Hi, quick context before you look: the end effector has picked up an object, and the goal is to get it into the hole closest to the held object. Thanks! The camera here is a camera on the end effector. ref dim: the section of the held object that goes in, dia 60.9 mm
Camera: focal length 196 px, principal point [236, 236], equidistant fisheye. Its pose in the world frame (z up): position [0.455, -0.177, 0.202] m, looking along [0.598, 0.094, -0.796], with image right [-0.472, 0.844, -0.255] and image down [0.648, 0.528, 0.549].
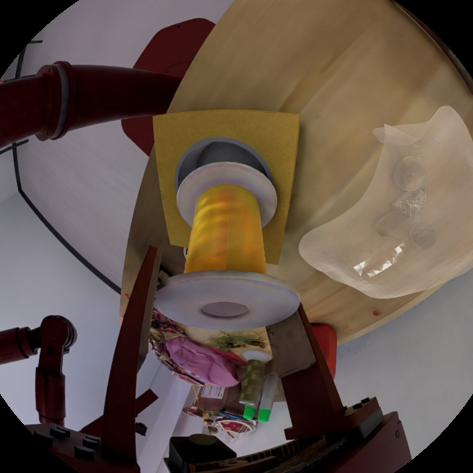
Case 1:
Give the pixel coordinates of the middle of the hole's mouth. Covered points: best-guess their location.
[220, 189]
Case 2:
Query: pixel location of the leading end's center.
[226, 204]
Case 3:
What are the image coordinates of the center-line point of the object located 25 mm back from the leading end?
[225, 236]
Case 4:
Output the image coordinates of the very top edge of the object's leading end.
[224, 159]
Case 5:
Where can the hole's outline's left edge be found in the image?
[178, 186]
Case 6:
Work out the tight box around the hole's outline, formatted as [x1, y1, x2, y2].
[177, 141, 270, 230]
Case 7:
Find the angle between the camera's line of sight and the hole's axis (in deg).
28
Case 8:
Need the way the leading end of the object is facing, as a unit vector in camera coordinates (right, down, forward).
[-0.01, -0.76, 0.65]
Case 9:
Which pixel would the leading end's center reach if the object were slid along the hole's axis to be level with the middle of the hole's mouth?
[233, 195]
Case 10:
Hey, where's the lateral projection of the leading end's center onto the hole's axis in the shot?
[212, 198]
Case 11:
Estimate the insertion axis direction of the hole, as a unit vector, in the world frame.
[0.00, 0.00, -1.00]
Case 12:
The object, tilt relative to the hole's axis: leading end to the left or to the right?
Left
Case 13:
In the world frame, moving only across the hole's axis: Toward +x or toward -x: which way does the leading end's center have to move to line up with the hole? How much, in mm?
2 mm +x
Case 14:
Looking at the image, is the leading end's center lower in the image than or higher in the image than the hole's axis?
Lower
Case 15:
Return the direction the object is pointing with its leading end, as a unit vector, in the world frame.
[-0.11, -0.35, -0.93]
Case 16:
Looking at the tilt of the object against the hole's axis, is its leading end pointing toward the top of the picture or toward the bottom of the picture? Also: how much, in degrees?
15° up
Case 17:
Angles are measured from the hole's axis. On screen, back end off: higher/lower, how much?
Lower, 15°
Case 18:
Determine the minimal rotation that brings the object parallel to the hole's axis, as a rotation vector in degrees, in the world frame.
[20, -6, 0]
